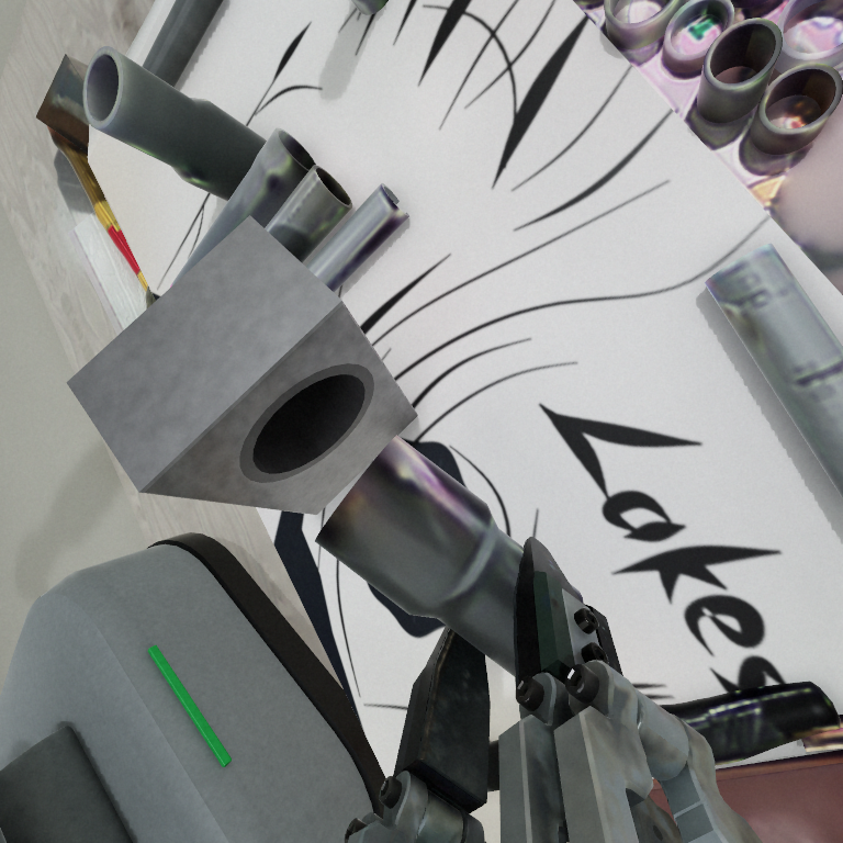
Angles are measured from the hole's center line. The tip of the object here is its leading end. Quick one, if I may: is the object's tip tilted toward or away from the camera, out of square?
Toward
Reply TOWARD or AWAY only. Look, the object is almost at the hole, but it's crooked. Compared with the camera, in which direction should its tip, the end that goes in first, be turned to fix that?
AWAY
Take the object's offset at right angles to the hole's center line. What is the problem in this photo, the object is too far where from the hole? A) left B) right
A
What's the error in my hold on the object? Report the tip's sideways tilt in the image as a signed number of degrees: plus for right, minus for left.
-10.4°
